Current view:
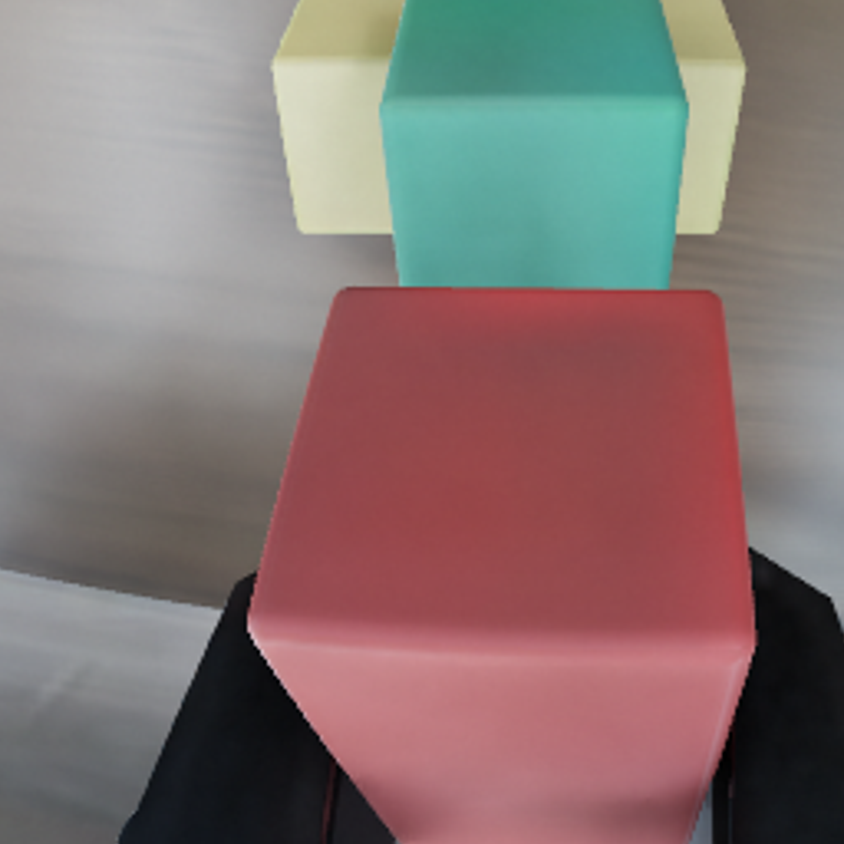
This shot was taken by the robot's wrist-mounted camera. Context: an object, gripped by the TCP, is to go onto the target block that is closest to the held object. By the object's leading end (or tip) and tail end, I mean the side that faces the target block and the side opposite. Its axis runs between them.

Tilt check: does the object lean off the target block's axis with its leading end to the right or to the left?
right
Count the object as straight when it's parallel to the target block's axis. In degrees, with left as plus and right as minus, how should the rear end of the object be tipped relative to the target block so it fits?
-4.5°
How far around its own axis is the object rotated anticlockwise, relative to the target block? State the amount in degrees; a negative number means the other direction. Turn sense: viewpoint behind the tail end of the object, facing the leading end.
2.6
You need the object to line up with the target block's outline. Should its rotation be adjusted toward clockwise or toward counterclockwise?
It should be adjusted toward clockwise.
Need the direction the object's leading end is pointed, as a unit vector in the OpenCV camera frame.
[0.01, -0.68, 0.73]
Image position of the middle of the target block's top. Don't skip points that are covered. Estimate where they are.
(535, 333)
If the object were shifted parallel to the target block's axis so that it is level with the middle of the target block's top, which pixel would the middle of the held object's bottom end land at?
(538, 333)
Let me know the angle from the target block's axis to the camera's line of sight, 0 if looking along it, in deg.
45.3°
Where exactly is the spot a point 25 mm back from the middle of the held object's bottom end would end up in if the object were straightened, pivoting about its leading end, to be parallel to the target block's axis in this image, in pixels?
(554, 753)
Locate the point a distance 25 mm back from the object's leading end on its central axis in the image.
(530, 754)
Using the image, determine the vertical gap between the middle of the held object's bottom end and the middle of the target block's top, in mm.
24.4 mm
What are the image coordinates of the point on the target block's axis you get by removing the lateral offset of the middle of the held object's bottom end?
(540, 511)
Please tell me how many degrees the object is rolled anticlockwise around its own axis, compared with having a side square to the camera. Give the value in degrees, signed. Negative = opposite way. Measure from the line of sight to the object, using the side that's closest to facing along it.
4.7
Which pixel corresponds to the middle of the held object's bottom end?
(544, 511)
